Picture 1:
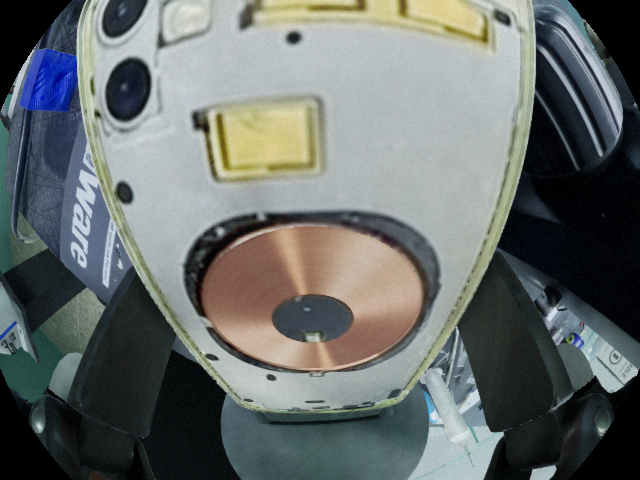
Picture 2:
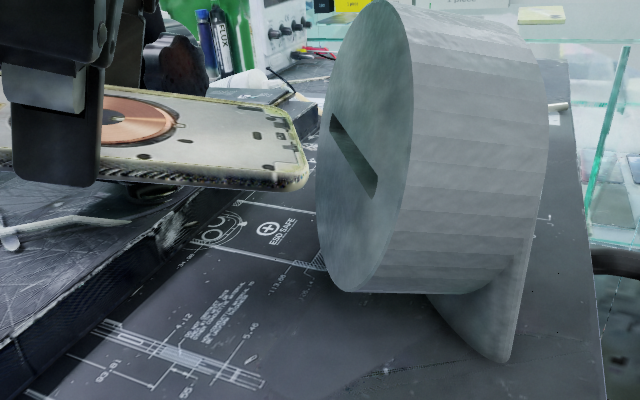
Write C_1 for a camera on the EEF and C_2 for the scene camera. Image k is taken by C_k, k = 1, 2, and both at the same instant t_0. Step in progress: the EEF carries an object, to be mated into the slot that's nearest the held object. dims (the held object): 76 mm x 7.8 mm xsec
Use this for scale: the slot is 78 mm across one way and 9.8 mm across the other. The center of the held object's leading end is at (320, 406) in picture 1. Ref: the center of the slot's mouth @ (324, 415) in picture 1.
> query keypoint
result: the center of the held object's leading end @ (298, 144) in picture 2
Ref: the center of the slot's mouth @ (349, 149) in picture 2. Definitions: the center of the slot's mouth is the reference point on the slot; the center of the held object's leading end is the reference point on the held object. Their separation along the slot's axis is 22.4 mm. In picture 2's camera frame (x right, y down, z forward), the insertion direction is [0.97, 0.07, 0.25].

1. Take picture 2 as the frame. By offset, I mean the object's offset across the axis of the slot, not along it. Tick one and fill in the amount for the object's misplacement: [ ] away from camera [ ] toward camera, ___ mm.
Toward camera, 1.8 mm
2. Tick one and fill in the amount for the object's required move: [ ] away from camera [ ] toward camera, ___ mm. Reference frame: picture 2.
Away from camera, 1.8 mm
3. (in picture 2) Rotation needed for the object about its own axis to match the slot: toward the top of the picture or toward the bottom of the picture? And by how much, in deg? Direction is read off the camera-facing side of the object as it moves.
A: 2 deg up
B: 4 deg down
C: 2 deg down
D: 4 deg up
A
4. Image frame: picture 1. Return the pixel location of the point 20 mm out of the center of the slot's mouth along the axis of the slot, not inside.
(324, 406)
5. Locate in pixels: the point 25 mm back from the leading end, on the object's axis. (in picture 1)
(319, 390)
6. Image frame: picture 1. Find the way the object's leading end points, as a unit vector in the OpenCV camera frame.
[0.03, 0.83, 0.56]
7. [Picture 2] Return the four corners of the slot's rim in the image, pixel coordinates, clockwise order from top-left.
(332, 111), (379, 177), (372, 202), (328, 130)
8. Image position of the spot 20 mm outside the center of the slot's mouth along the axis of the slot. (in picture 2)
(303, 144)
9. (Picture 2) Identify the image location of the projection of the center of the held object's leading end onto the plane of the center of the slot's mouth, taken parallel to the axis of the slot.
(350, 149)
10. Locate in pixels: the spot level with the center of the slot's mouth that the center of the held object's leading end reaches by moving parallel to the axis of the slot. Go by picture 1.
(321, 417)
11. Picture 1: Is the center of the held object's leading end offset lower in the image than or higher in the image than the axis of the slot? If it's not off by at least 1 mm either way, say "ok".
ok
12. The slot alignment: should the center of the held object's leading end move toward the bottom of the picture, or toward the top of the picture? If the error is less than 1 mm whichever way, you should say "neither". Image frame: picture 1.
neither
